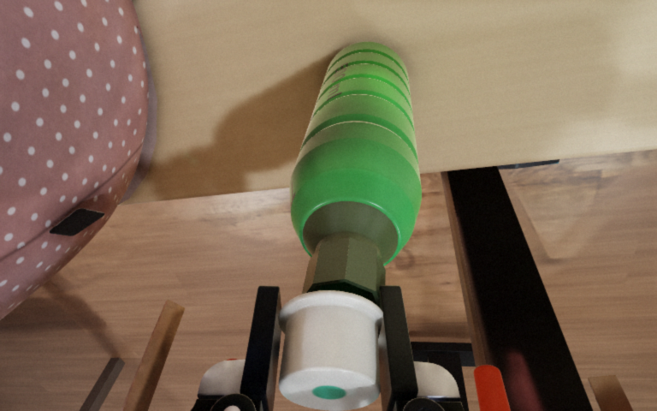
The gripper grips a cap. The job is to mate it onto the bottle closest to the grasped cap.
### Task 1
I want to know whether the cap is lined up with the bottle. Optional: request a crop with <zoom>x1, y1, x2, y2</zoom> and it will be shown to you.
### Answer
<zoom>250, 231, 430, 411</zoom>
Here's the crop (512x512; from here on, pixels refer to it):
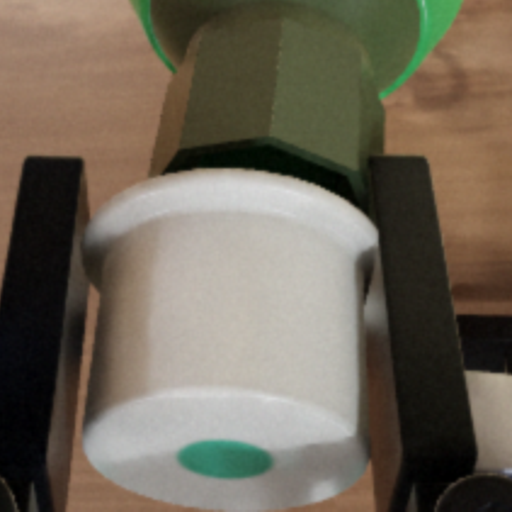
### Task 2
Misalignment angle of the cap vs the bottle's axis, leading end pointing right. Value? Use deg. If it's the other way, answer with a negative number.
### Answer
-4.3
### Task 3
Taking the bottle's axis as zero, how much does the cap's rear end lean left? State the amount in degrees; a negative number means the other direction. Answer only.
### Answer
-4.3
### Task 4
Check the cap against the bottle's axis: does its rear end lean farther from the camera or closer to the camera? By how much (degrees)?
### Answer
farther, 4.8°
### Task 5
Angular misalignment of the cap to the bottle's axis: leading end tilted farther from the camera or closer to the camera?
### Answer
closer
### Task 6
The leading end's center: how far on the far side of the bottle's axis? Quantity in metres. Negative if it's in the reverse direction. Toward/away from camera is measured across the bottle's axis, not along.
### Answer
0.001
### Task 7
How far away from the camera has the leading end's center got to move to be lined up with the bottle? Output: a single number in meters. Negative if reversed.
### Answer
-0.001
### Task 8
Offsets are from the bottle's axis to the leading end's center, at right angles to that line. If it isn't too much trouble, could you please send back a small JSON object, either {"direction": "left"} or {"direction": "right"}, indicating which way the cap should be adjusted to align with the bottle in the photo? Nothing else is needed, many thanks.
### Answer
{"direction": "right"}
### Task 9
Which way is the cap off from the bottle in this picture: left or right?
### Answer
left
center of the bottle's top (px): (263, 215)
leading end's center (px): (233, 254)
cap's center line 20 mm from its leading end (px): (225, 426)
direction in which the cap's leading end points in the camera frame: [0.05, -0.69, 0.72]
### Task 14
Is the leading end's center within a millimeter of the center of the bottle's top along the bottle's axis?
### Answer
no
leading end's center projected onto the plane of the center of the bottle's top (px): (239, 215)
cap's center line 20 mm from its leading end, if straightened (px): (211, 417)
